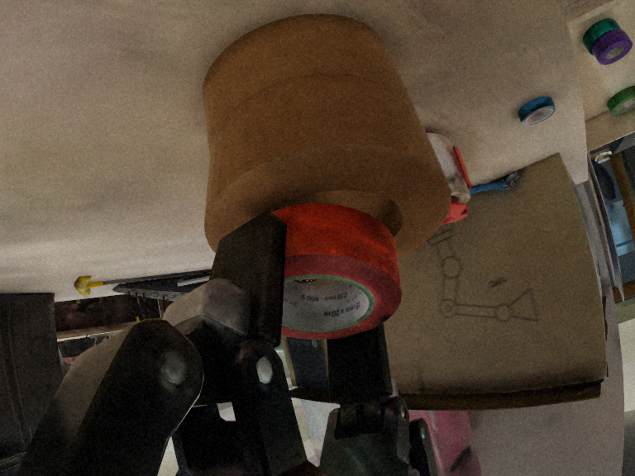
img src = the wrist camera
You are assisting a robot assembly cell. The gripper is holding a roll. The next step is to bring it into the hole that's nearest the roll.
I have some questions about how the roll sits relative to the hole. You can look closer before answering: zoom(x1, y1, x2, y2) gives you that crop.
zoom(200, 90, 490, 380)
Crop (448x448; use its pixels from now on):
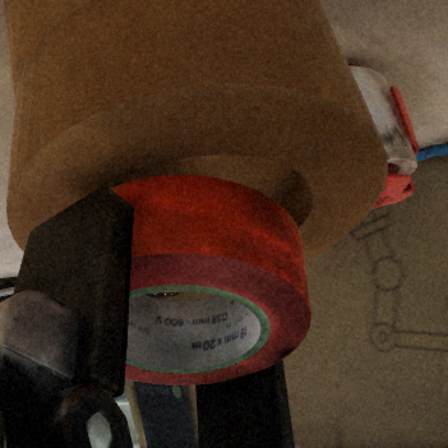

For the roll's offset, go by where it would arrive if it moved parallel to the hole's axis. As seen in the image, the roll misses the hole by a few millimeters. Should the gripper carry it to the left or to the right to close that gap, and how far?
To the right, 6 mm

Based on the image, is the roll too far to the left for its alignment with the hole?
Yes

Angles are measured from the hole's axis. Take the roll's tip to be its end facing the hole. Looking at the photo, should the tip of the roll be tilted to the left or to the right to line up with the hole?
To the left.

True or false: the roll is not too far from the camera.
True

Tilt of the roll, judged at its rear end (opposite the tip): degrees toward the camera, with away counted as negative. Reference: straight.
14°

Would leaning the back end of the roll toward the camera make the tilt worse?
Yes

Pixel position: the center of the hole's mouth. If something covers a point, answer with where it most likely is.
(202, 222)

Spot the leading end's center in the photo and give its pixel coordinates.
(182, 259)

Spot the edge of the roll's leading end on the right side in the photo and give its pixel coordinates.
(302, 249)

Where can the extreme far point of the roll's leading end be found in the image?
(191, 321)

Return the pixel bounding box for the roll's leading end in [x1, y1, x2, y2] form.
[63, 172, 301, 321]

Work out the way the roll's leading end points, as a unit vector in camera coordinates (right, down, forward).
[-0.01, -0.75, 0.66]

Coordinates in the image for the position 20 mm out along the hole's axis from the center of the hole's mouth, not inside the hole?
(215, 301)

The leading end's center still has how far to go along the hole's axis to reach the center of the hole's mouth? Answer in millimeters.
10 mm

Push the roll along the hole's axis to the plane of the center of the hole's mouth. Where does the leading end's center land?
(177, 219)

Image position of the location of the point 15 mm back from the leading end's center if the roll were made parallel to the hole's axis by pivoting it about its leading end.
(191, 324)

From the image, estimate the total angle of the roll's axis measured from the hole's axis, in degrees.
15 degrees
